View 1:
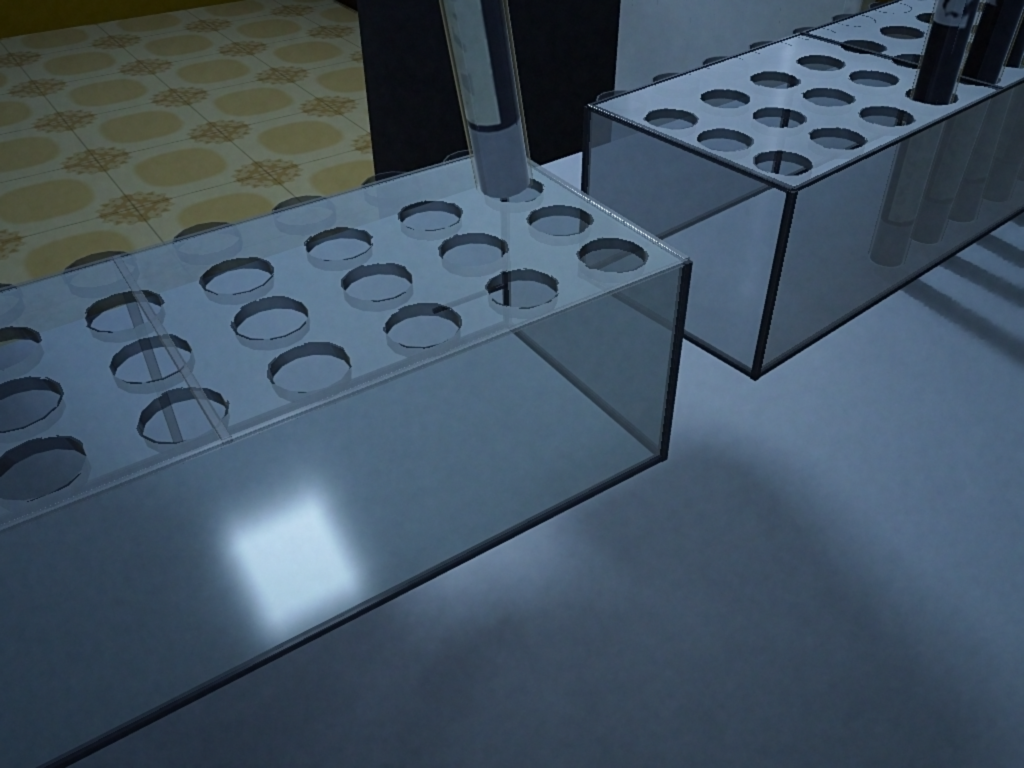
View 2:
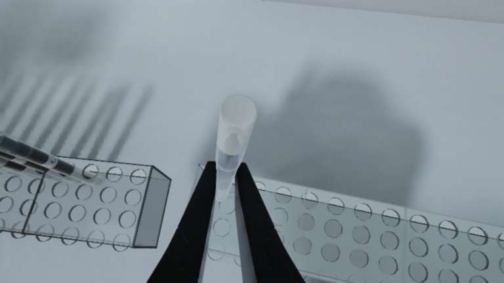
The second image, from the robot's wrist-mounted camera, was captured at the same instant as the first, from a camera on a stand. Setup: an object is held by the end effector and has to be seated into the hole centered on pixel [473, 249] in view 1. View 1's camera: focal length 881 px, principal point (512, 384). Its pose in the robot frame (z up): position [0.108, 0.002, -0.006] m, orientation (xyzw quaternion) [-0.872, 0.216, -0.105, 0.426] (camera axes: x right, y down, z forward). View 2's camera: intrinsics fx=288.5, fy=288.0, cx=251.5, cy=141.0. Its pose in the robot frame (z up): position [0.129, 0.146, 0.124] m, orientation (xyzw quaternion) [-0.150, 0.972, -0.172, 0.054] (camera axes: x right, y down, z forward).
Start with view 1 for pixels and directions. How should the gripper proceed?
Tilt the object's top 8 degrees to the right and 7 degrees away from the viewer, pivoting on its leading end. Shift the object 5.6 mm to the left and 1.8 mm away from the viewer. Then push it straight in.
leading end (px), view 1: (505, 184)
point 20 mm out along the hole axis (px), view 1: (470, 140)
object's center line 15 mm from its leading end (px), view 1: (490, 100)
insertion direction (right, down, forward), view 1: [0.00, 0.79, 0.61]
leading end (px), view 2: (220, 194)
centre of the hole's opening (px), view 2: (227, 205)
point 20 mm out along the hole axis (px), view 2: (223, 200)
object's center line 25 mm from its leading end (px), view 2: (222, 187)
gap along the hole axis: 13.2 mm
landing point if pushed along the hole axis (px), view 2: (223, 198)
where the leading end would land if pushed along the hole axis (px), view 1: (505, 254)

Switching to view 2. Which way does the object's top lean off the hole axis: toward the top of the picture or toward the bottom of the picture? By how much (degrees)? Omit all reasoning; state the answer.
1 degree down

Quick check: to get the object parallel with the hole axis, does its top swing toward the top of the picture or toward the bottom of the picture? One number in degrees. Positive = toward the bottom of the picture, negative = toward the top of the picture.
-1
